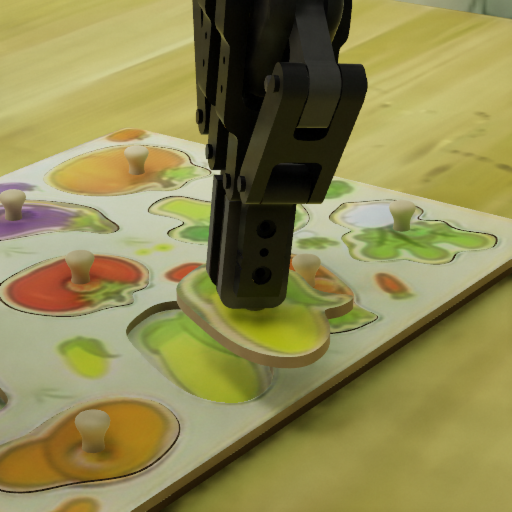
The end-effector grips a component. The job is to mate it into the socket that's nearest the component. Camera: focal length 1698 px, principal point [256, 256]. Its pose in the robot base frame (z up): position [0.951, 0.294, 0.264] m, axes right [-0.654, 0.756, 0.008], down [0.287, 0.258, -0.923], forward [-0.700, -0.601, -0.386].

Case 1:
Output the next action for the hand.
Move the component 18.2 mm left and 15.7 mm away from the camera. Then guide it straight in.

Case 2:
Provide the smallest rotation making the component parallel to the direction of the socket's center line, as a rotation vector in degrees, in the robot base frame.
[-1, -1, 0]

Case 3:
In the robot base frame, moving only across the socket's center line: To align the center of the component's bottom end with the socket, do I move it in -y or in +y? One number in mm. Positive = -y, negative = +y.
24.0

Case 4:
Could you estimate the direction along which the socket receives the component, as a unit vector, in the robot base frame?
[0.00, 0.00, -1.00]

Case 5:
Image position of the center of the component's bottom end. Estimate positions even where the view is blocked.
[261, 313]

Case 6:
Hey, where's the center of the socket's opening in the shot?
[207, 346]

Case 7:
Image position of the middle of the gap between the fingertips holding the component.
[246, 271]

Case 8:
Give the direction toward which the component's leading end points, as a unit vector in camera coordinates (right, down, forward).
[0.01, 0.92, 0.38]

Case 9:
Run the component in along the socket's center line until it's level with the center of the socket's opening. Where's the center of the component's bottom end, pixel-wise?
[260, 367]

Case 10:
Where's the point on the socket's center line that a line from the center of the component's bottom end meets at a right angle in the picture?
[207, 294]

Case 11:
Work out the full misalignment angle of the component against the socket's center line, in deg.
1 degree
